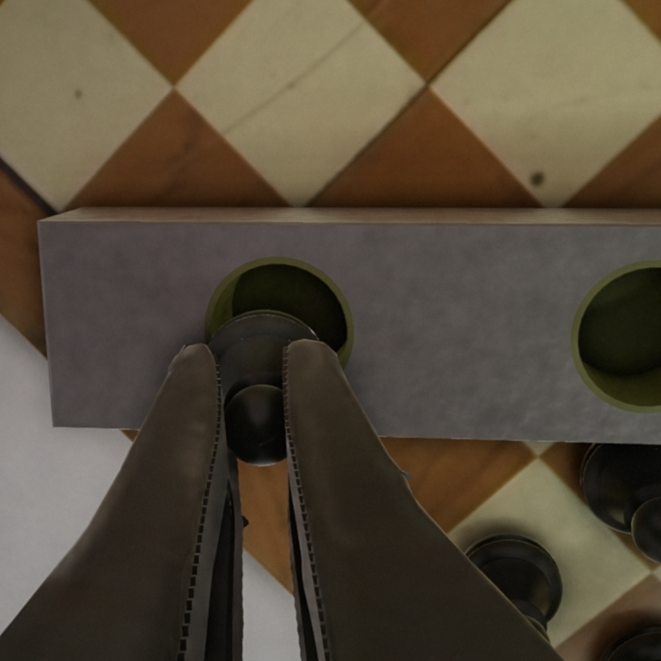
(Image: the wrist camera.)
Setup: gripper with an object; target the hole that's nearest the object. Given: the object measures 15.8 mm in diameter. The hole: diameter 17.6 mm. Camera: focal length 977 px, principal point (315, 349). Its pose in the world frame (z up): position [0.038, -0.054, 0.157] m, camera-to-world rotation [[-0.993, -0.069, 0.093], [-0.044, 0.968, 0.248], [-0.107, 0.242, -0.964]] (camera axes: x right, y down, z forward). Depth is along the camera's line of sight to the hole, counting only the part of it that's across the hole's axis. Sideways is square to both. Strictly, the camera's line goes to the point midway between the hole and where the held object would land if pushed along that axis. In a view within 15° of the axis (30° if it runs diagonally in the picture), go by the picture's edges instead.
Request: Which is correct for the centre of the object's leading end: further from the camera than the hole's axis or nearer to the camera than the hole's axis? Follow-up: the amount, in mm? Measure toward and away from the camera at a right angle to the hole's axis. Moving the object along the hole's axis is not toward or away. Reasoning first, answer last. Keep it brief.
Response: Leading end at (264, 370), hole at (278, 331)
Gap along the axis ≈ 5.0 mm
Pushed straight in, it lands at (270, 360)
Its miss has a component of 28.1 px further from the camera
Scale that way ≈ 7.44 px/mm
Offset = 28.1 / 7.44 = 3.8 mm
=> Further, 3.8 mm
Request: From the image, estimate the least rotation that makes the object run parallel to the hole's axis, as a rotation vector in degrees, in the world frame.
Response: [1, 8, 0]
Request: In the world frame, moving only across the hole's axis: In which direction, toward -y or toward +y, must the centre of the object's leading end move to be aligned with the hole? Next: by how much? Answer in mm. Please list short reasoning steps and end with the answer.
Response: Move to the right ≈ -1.1 mm, along [-0.88, 0.48, 0.00]
Move further from the camera ≈ -3.8 mm, along [0.48, 0.88, 0.00]
y: -1.1 × 0.48 + -3.8 × 0.88 = -3.9 mm
=> -y, 3.9 mm
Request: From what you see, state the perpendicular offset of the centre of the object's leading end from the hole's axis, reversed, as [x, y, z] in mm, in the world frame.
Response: [-0.9, -3.8, 0.0]
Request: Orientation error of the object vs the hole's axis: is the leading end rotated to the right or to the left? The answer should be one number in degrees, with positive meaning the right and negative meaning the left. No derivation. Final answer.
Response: -8
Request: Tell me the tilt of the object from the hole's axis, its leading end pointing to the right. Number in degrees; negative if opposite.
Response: -8
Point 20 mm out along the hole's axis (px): (252, 373)
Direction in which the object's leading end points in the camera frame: [-0.03, -0.27, 0.96]
